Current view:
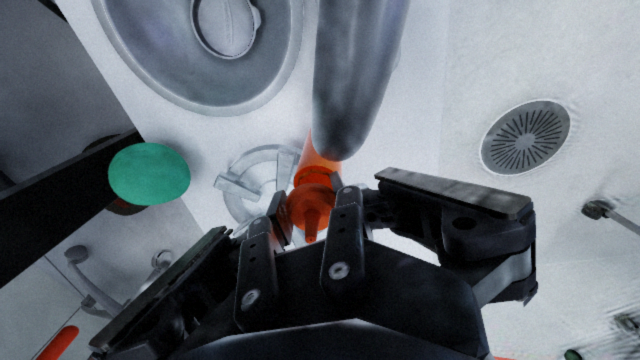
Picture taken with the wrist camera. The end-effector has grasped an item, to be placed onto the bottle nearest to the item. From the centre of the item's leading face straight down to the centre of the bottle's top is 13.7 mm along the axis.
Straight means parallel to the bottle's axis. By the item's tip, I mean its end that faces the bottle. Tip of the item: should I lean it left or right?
Right.

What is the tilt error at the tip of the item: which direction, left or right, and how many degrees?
Left, 5°

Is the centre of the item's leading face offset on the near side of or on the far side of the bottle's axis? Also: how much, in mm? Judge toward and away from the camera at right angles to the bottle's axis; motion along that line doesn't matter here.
3 mm to the far side

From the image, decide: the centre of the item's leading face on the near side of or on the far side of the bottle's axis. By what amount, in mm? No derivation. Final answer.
3 mm to the far side
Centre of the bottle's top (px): [316, 188]
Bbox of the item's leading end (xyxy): [286, 181, 338, 223]
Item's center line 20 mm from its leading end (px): [313, 225]
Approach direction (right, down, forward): [0.05, -0.53, 0.85]
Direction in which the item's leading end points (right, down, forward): [-0.04, -0.53, 0.85]
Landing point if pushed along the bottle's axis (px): [313, 192]
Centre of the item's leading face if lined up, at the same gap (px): [315, 200]
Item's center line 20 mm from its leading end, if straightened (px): [309, 225]
